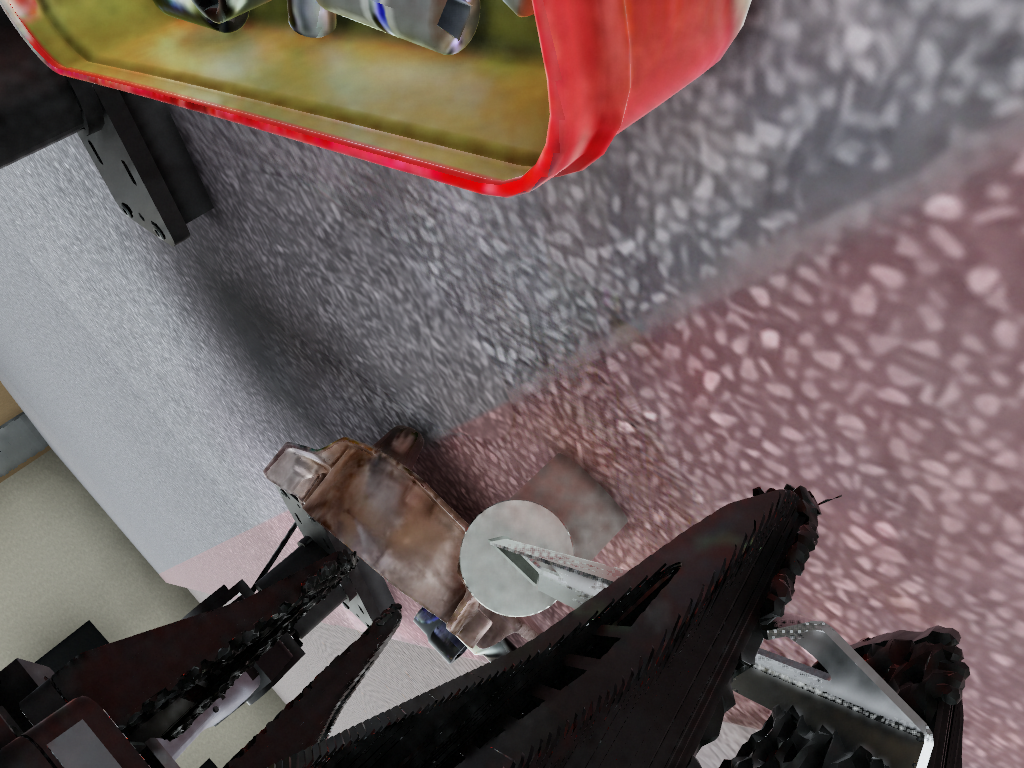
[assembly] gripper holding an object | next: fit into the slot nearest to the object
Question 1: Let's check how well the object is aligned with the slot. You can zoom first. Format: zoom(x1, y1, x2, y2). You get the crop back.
zoom(430, 470, 580, 620)
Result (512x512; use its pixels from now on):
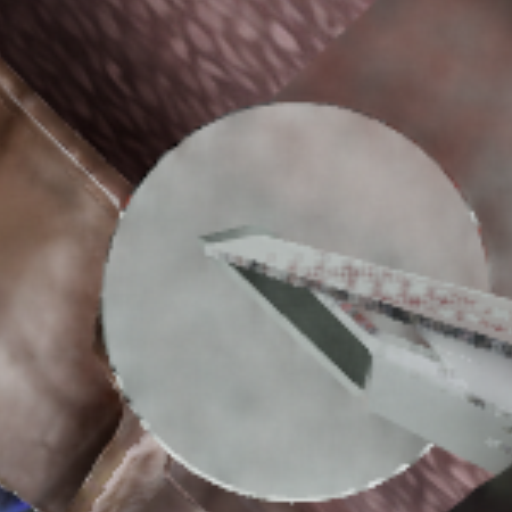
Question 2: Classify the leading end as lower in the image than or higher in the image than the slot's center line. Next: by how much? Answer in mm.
2 mm lower
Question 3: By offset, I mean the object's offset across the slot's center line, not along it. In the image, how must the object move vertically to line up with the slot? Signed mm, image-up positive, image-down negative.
+2 mm
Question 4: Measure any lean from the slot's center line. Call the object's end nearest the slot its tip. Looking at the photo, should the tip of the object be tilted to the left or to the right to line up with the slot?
To the right.
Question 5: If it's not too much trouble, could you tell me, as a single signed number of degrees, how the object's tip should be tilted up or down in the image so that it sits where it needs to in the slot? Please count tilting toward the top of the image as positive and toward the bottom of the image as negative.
-4.5°
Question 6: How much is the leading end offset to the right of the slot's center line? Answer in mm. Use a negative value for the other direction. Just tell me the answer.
2
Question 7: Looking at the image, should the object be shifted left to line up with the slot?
Yes
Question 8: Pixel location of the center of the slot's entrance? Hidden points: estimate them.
(296, 297)
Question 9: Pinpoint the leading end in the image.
(306, 310)
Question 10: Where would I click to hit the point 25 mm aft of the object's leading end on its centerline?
(360, 331)
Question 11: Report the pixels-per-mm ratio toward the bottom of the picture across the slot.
10.2
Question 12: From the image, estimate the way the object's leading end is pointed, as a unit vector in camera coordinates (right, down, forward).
[-0.17, 0.14, 0.97]
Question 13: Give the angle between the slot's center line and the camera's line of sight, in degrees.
2.9
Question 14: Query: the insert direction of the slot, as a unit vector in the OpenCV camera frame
[0.06, 0.22, 0.97]
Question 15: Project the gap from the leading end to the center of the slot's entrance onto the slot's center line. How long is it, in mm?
Can't tell exactly from nearly end-on: about 19 to 49 mm. A look from the side would help.
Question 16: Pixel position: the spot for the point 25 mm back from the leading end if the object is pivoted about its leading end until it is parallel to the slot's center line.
(292, 307)
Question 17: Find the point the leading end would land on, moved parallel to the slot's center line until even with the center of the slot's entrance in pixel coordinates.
(318, 313)
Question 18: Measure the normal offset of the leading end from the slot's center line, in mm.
3
